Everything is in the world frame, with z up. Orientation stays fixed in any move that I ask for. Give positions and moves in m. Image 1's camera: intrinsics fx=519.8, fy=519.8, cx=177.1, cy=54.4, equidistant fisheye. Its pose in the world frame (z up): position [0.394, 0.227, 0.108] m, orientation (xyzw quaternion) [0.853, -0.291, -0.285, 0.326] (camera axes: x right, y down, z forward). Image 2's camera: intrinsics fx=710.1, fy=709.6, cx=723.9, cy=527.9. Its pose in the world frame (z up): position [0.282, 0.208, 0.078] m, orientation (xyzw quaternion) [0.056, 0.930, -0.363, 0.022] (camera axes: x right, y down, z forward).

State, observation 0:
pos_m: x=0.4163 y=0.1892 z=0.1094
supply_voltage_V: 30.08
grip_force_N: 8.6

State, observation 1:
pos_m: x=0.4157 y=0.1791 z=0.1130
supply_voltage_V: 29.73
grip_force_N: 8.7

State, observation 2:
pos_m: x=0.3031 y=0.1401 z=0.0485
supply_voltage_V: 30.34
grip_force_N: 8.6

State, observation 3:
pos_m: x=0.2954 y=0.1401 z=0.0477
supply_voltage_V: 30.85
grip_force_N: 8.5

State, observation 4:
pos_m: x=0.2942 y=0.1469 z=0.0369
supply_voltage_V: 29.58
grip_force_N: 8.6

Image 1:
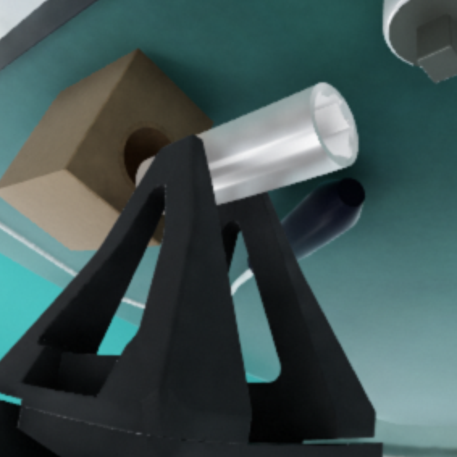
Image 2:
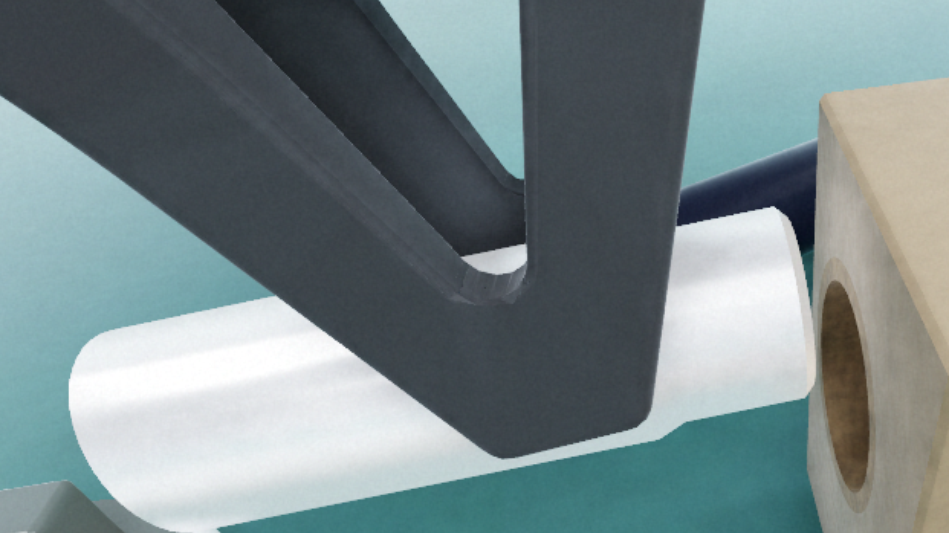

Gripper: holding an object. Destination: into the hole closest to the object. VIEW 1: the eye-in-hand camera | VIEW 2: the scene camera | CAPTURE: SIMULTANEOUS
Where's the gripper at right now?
x=0.2942 y=0.1469 z=0.0369

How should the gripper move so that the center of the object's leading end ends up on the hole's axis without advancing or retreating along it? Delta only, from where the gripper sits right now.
x=-0.0001 y=0.0028 z=-0.0088
